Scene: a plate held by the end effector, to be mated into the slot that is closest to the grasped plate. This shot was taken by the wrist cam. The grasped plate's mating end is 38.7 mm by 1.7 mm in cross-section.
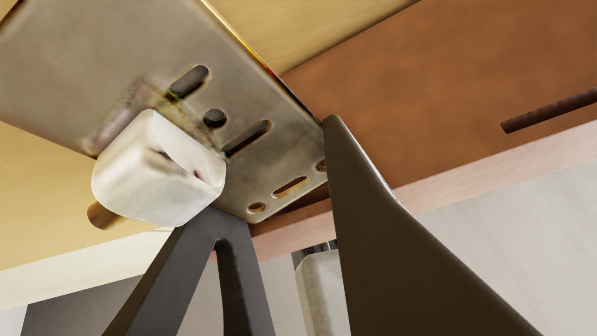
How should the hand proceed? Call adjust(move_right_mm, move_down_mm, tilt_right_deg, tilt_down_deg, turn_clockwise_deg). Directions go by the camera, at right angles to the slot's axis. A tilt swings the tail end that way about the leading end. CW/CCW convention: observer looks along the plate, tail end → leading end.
adjust(-2.1, -1.0, 8, 6, 8)
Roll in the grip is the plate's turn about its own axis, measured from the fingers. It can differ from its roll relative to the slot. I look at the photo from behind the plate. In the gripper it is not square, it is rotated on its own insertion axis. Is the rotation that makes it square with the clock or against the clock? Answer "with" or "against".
with
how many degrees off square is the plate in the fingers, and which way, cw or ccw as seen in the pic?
5.6° ccw
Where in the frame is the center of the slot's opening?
(306, 200)
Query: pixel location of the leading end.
(301, 195)
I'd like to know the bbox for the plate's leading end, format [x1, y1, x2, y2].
[256, 163, 353, 224]
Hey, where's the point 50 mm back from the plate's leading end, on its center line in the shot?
(143, 91)
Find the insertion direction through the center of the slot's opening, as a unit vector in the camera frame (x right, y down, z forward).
[0.43, 0.36, 0.83]
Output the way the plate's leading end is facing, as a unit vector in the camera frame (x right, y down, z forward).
[0.55, 0.43, 0.72]
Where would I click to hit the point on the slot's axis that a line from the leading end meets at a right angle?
(295, 193)
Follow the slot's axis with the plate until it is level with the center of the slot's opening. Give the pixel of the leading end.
(312, 202)
